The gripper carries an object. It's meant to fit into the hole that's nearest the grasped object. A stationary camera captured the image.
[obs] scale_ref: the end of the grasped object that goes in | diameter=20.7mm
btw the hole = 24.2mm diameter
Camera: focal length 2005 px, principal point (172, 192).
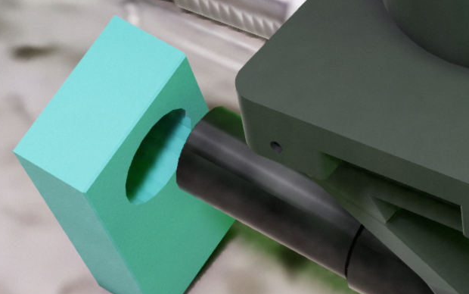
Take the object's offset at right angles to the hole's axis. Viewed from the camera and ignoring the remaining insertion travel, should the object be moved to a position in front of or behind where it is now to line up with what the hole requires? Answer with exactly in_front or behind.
behind
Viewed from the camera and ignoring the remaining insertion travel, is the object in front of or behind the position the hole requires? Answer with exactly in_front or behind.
in_front
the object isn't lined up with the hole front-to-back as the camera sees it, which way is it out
forward, toward the camera
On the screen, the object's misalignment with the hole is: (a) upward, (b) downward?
(a) upward
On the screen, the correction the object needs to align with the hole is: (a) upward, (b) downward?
(b) downward
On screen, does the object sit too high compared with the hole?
Yes
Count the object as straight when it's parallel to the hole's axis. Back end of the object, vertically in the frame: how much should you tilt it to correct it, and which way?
1.5°, down
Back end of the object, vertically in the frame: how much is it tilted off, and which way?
1.5°, up
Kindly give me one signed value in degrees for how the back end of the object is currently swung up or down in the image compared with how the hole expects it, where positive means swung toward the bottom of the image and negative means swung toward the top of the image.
-1.5°
